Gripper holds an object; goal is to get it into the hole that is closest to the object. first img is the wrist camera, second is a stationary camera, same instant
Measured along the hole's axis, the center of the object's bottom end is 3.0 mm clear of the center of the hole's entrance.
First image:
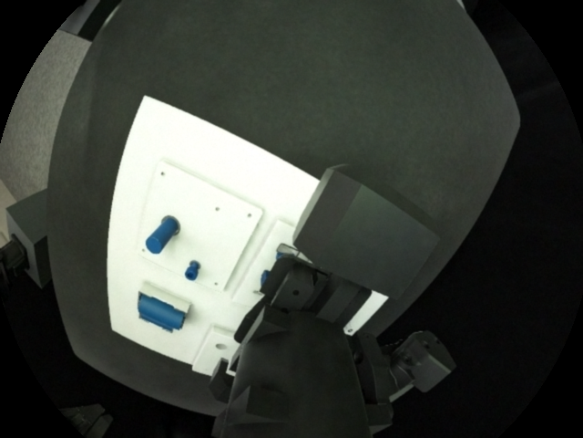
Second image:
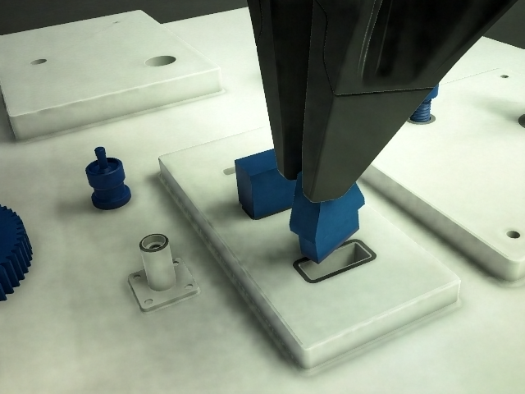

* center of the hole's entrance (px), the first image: (288, 251)
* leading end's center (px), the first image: (284, 255)
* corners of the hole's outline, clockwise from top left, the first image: (281, 244), (298, 251), (294, 257), (278, 250)
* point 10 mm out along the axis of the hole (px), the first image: (289, 256)
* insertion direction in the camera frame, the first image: [-0.14, -0.38, 0.92]
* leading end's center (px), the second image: (330, 241)
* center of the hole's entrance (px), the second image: (334, 260)
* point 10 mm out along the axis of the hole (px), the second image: (334, 231)
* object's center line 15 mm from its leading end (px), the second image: (326, 202)
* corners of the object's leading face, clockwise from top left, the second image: (301, 254), (342, 219), (359, 228), (318, 264)
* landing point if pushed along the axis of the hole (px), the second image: (330, 249)
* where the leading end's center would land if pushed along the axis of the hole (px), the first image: (284, 254)

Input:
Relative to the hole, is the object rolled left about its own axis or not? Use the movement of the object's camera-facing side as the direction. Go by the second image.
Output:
no

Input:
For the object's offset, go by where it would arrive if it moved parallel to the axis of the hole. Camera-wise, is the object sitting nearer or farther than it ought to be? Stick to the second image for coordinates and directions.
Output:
farther

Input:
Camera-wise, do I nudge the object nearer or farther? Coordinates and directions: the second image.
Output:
nearer

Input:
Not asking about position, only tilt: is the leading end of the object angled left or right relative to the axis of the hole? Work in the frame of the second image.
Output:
right

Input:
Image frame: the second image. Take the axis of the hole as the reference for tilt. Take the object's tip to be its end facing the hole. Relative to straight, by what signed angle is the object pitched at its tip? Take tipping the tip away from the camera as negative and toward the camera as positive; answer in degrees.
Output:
-7°

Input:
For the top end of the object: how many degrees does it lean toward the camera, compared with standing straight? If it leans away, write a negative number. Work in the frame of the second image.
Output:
+7°

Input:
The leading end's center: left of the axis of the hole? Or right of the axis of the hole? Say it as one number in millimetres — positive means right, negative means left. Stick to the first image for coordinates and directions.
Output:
-4.4

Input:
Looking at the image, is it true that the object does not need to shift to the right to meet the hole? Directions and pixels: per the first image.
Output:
No

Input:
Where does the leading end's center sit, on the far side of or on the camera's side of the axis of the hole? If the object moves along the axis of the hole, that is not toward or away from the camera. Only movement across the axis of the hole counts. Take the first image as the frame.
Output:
far side

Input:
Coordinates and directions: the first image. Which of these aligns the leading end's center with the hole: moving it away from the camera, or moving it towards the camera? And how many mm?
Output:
towards, 2.6 mm

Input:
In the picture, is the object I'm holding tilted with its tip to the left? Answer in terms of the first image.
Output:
Yes

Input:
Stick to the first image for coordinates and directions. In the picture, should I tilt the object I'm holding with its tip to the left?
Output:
No
